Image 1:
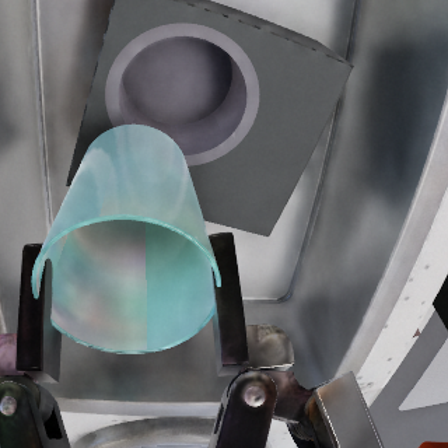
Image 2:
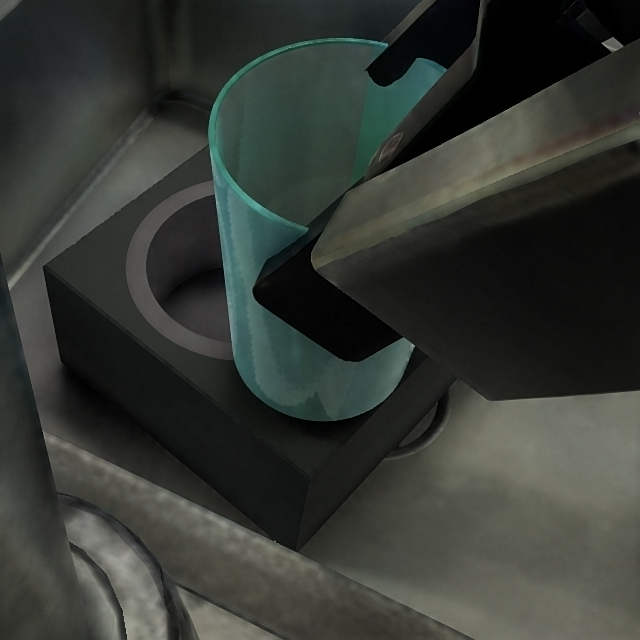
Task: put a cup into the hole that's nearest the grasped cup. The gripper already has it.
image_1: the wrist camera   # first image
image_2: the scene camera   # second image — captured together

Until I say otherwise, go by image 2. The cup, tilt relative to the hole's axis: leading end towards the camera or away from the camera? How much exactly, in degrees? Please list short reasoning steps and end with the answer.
If it were straight, the cup would be seen about 34° from end-on
It's seen about 34° from end-on
Its back end leans 34 - 34 = 0°
Answer: 0°
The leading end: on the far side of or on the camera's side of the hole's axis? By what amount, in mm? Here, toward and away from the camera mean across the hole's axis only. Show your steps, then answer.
Image 2: leading end at (320,347), hole at (244,263)
Image 1: leading end at (134,171), hole at (183,98)
Let g be the gap along the axis, d the offset away from image 2's camera, and s the offset to the right in image 2
s ≈ 19.4 mm
In image 2 it looks -17.2 mm out along the axis: 0.62 g + 0.78 d - 0.05 s = -17.2
In image 1 it looks -23.7 mm across the axis (right is positive): 1.0 d + 0.07 s = -23.7
Solving: g = 5.3 mm, d = -25.1 mm
Answer: camera's side, 25.1 mm
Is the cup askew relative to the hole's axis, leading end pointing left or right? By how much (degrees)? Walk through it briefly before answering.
Leading end at (320,347)
50 mm back along its center line: (341,192)
If it were straight, that would be at (348,193)
The difference has a component of 6.3 px left
At about 5.56 px/mm, that's 6.3 / 5.56 = 1.1 mm
Its back end leans asin(1.1 / 50) = 1° that way, so its leading end points right
Answer: right, 1°
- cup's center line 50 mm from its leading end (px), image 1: (130,254)
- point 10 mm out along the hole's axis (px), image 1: (185,108)
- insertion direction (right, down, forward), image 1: [0.04, -0.57, 0.82]
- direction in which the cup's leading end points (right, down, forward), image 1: [0.05, -0.55, 0.84]
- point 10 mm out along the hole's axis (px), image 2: (246,236)
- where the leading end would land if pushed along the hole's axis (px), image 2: (317,361)
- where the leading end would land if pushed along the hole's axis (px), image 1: (134,163)
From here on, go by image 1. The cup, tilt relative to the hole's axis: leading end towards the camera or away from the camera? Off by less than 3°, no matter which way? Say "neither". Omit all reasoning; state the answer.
neither
